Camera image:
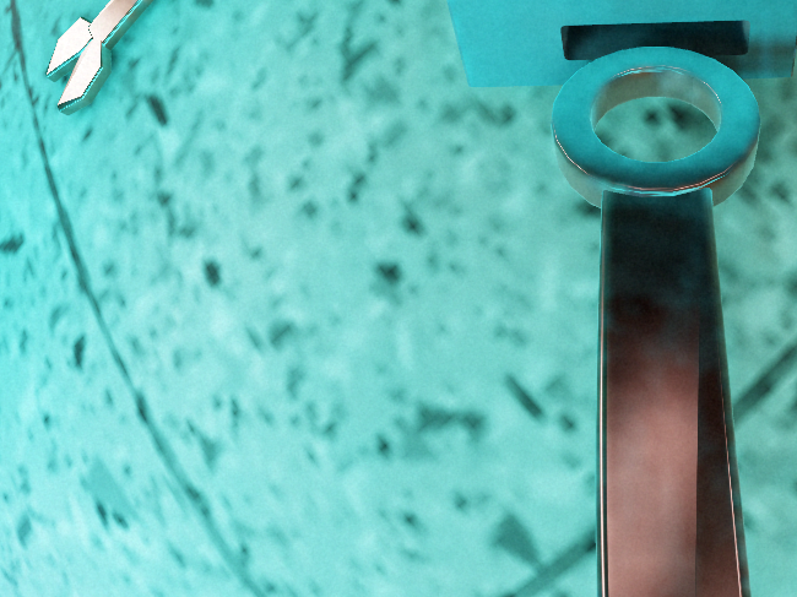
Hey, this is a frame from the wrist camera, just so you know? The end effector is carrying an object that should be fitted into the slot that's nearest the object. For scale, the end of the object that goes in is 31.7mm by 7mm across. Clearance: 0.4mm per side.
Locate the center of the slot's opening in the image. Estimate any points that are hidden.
[655, 40]
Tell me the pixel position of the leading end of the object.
[654, 60]
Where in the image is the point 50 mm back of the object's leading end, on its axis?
[660, 325]
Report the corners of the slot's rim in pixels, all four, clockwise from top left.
[559, 25], [750, 19], [747, 54], [564, 60]
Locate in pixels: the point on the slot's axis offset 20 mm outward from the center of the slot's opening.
[658, 124]
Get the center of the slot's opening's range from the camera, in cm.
11.9 cm
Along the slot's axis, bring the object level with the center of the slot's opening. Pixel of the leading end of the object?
[654, 49]
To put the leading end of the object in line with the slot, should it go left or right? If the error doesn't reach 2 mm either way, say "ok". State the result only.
ok
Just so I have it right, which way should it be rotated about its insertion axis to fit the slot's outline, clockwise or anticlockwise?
Anticlockwise
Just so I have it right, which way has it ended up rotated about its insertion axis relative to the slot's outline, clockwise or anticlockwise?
Clockwise
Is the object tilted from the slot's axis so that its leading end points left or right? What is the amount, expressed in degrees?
Right, 0.8 degrees
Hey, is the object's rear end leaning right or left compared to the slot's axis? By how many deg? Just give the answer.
Left, 0.8 degrees
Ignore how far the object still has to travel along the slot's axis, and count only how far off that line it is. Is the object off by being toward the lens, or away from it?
Away from the lens, 2.0 mm.
